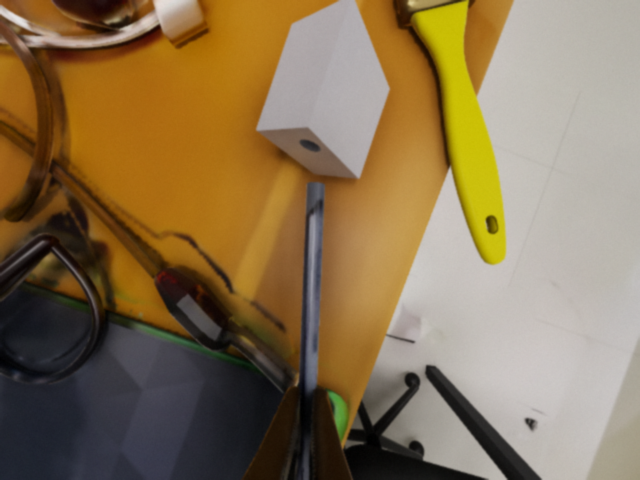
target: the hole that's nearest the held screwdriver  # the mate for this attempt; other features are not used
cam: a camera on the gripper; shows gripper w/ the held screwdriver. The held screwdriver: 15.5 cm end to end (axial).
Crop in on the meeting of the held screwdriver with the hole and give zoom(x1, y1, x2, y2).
zoom(250, 110, 390, 250)
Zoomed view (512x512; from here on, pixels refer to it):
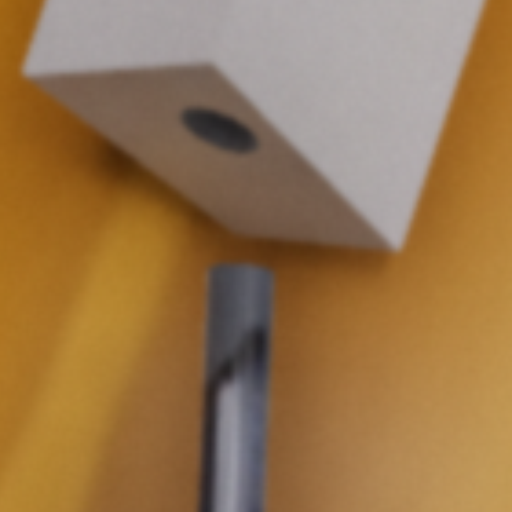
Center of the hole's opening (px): [219, 131]
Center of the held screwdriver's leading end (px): [240, 272]
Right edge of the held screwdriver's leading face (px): [274, 274]
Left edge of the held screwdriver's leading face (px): [205, 269]
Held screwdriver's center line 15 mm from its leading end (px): [234, 416]
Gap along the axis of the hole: 13 mm
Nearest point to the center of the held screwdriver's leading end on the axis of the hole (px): [179, 251]
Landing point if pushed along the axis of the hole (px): [280, 152]
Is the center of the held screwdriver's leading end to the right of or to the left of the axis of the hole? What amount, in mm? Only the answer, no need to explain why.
Right, 7 mm
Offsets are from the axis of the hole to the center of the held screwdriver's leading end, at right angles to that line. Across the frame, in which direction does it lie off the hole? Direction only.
right
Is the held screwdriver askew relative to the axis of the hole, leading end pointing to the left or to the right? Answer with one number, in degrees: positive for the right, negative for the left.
-16
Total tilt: 17 deg
